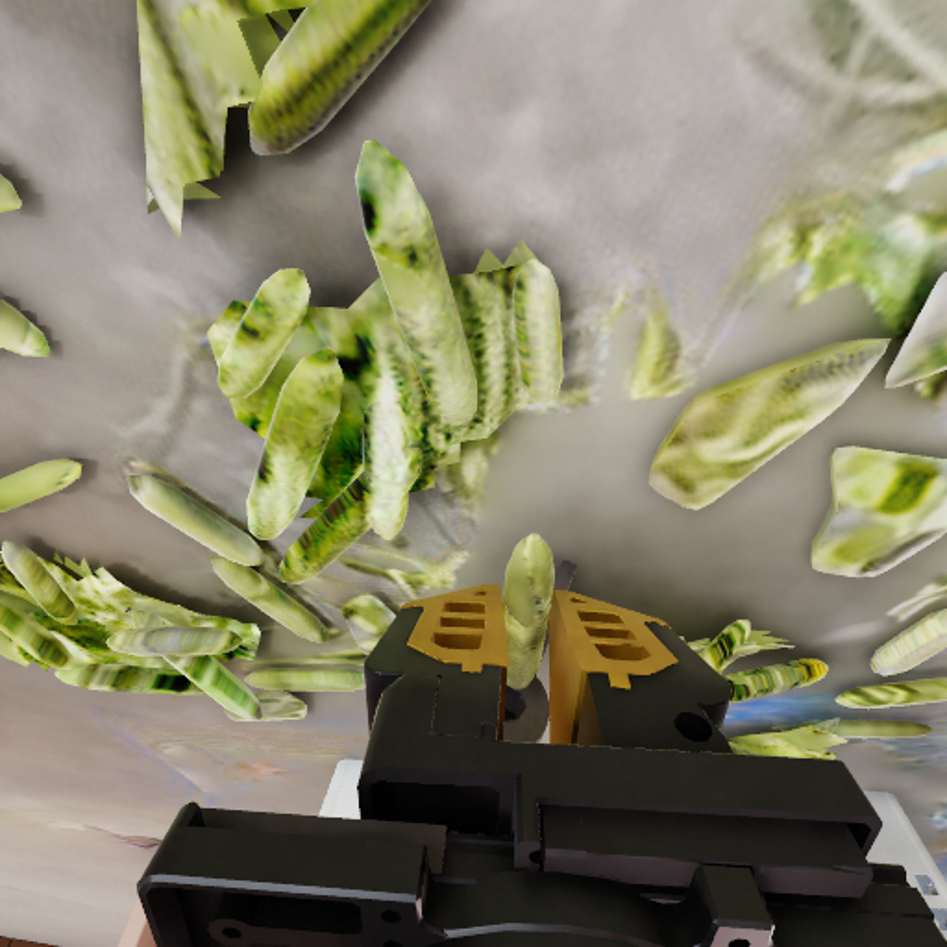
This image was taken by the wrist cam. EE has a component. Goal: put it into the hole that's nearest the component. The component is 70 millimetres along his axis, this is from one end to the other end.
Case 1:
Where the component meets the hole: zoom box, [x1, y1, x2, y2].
[410, 550, 600, 740]
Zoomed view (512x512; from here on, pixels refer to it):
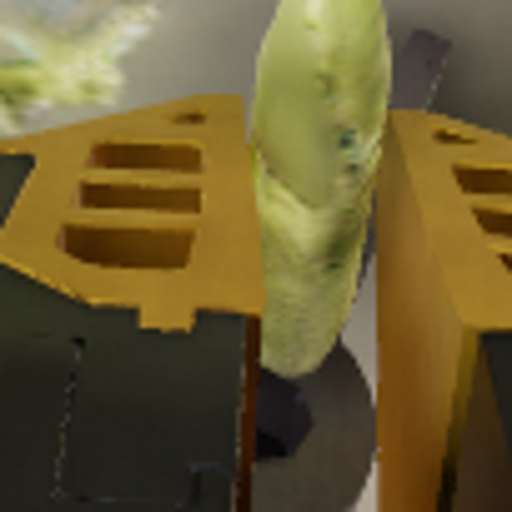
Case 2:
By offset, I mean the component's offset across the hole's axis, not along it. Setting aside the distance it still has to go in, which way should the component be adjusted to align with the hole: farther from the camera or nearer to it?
Nearer
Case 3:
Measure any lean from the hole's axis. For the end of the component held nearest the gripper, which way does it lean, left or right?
left
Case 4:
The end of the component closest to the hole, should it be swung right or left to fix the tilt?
It should be swung left.
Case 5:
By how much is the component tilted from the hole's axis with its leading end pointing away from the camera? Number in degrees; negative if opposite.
-6
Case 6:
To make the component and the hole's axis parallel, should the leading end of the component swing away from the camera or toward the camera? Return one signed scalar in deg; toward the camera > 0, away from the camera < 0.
-6
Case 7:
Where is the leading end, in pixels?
(285, 370)
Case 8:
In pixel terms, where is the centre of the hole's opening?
(254, 413)
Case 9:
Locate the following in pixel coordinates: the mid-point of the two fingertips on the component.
(308, 157)
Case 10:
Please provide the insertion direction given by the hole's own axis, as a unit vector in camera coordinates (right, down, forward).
[-0.08, 0.72, 0.69]
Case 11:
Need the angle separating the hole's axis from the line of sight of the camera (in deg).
25
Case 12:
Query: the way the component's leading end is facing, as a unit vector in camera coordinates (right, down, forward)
[-0.03, 0.81, 0.59]
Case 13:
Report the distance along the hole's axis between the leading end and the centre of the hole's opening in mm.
1.3 mm
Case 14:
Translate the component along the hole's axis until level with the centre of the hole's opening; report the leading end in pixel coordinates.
(283, 375)
